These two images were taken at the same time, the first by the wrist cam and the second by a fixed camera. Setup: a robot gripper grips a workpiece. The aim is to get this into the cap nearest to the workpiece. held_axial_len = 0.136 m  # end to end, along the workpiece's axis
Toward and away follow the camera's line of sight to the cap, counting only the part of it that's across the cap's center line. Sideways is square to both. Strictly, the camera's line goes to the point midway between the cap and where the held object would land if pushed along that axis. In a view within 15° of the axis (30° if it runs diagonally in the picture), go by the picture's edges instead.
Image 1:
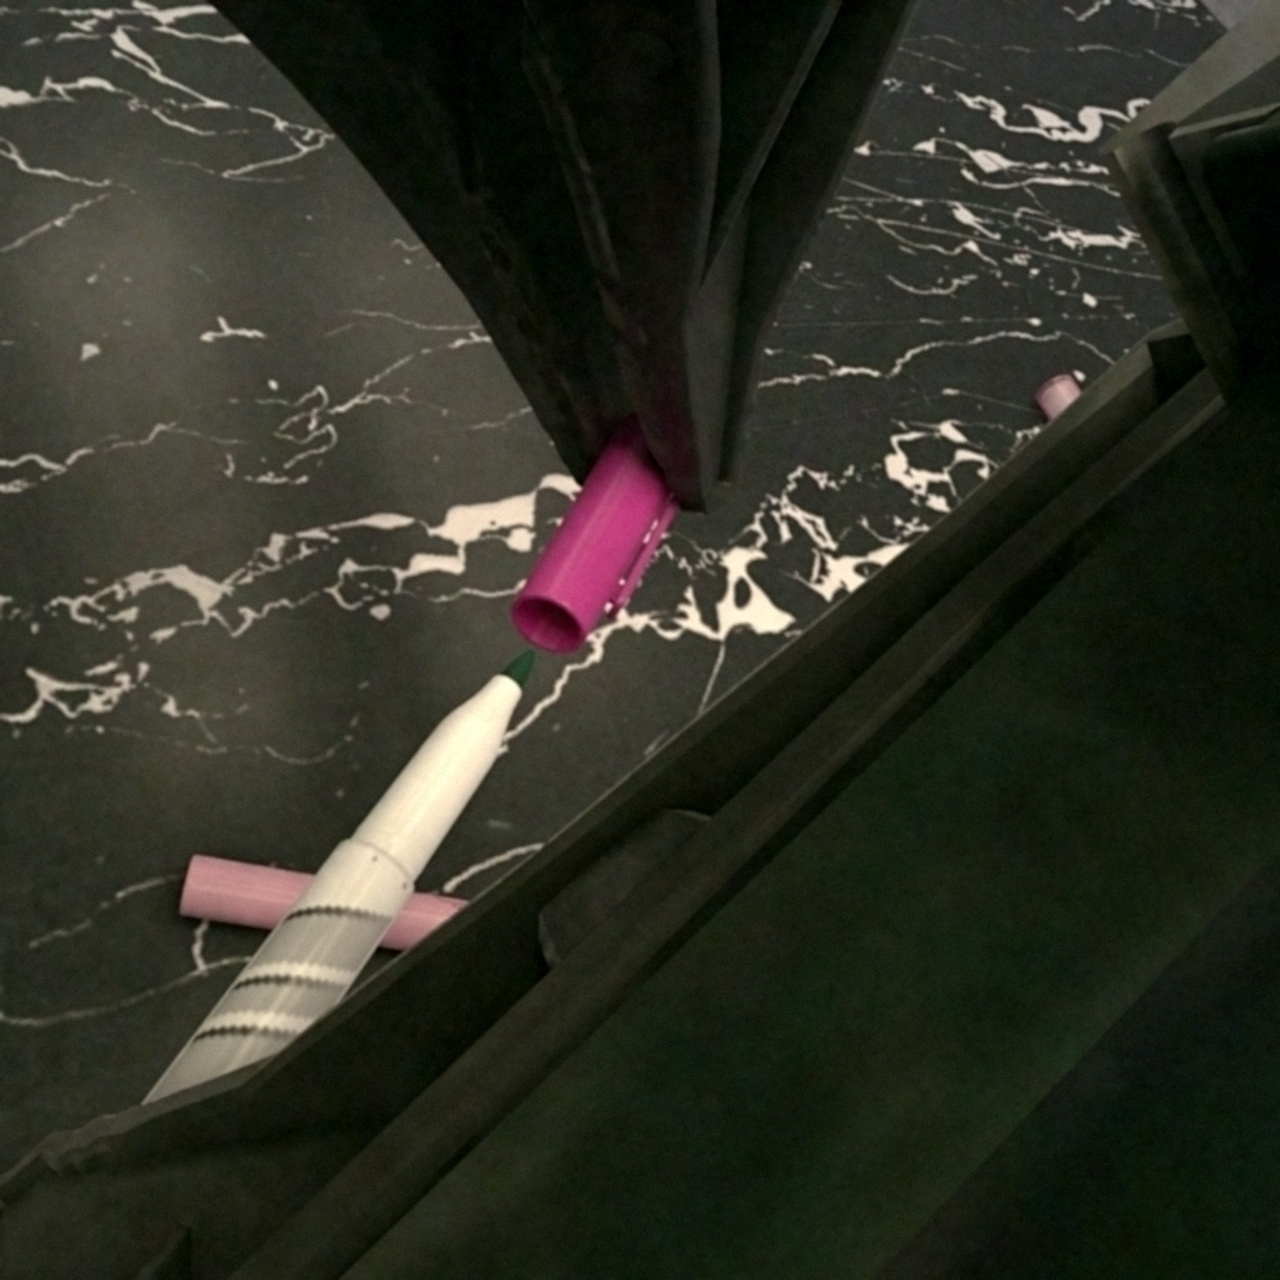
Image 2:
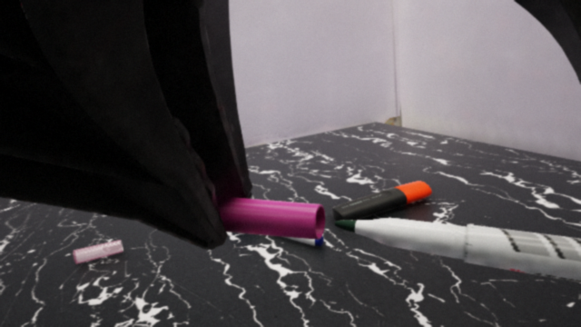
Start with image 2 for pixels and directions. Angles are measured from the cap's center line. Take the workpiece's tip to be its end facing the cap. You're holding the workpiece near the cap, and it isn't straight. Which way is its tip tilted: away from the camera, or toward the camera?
away
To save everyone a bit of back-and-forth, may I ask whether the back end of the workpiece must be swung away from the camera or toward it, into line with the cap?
Away
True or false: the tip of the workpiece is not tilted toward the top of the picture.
False
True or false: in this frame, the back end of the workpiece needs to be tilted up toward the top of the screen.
True
